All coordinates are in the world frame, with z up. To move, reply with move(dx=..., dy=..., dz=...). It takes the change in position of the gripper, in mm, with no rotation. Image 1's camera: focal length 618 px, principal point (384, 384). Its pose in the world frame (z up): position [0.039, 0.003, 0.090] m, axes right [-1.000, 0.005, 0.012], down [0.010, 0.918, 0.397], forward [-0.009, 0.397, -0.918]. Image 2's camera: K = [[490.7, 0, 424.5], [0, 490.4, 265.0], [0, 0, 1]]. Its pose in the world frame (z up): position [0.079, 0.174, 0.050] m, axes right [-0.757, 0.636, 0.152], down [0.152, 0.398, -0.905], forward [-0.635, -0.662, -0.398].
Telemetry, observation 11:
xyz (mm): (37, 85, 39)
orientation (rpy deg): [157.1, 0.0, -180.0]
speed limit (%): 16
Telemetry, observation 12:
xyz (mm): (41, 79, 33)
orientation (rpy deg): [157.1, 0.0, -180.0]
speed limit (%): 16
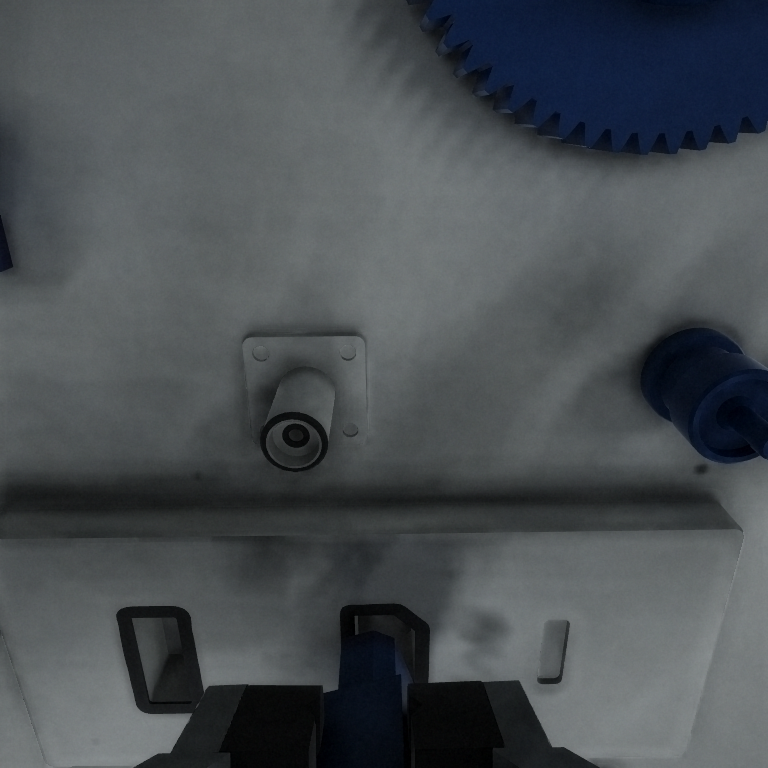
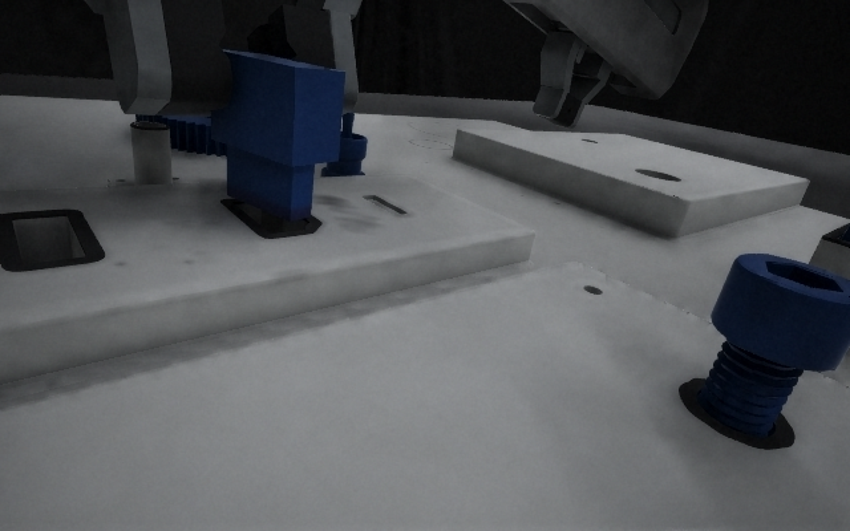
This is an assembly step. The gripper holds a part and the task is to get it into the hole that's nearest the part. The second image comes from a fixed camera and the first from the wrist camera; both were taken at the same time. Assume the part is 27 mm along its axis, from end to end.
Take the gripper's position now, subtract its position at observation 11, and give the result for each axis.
(4, -6, -6)
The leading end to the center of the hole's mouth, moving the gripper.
move(dx=0, dy=0, dz=-2)
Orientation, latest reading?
[157.1, 0.0, -180.0]
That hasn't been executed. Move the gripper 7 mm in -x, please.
move(dx=-7, dy=0, dz=0)
